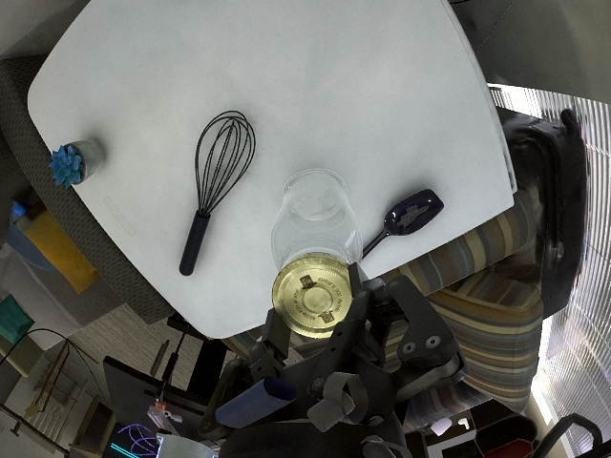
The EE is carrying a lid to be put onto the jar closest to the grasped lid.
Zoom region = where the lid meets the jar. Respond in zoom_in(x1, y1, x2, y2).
zoom_in(270, 200, 420, 350)
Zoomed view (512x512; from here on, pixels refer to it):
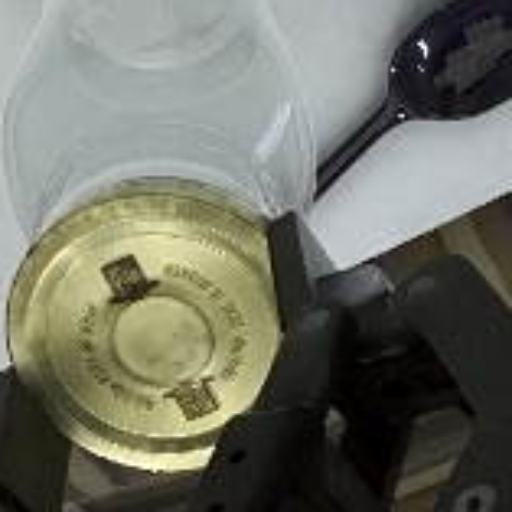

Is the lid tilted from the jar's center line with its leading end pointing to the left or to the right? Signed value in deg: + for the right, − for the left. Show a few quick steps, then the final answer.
Leading end at [164, 320]
10 mm back along its center line: [159, 341]
If it were straight, that would be at [165, 351]
The difference has a component of 5.8 px to the left
At about 4.85 px/mm, that's 5.8 / 4.85 = 1.2 mm
Its rear end leans asin(1.2 / 10) = 7° that way, so its leading end points to the right
Answer: +7

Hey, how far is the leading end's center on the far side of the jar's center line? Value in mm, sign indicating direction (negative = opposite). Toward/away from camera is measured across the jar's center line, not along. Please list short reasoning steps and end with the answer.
Leading end at [164, 320], jar at [161, 267]
Gap along the axis ≈ 18.5 mm
Pushed straight on, it lands at [164, 267]
Its miss has a component of 0.5 px further from the camera
Scale that way ≈ 3.4 px/mm
Offset = 0.5 / 3.4 = 0.1 mm
Answer: +0.1

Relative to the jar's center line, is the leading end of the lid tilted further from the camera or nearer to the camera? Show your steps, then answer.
Leading end at [164, 320]
10 mm back along its center line: [159, 341]
If it were straight, that would be at [165, 351]
The difference has a component of 9.3 px nearer to the camera
At about 3.52 px/mm, that's 9.3 / 3.52 = 2.6 mm
Its rear end leans asin(2.6 / 10) = 15° that way, so its leading end points further from the camera
Answer: Further
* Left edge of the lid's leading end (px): [16, 313]
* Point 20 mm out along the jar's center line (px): [162, 324]
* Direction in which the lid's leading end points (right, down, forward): [0.15, -0.22, 0.96]
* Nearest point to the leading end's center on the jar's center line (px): [162, 319]
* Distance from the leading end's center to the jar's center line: 0.6 mm
